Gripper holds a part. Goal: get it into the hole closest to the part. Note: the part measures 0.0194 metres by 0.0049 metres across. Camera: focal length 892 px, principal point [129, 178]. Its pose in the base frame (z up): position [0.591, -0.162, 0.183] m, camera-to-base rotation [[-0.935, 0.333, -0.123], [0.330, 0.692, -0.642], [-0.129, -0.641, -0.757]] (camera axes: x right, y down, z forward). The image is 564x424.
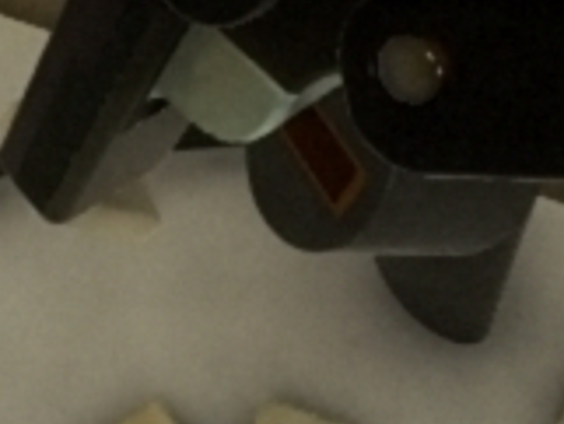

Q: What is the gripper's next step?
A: Swing the part's rear end 11° toward the bottom of the picture and 9° further from the camera, pivoting on its leading end. Move the part 9.0 mm toward the top of the picture. Then guide it straight in.

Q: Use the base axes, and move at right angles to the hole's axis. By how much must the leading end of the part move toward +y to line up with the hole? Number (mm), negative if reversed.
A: -6.1

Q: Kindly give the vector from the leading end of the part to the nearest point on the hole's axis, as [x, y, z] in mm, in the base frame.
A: [-3.5, -6.1, 5.7]

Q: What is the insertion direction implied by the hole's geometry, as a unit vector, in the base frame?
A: [-0.85, 0.00, -0.53]

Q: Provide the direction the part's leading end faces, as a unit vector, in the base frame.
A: [-0.70, 0.00, -0.72]
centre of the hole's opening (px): [313, 140]
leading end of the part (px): [133, 186]
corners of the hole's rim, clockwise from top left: [294, 80], [359, 170], [334, 205], [273, 114]
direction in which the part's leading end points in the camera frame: [0.74, 0.23, 0.63]
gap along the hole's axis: 33.3 mm
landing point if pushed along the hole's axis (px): [310, 196]
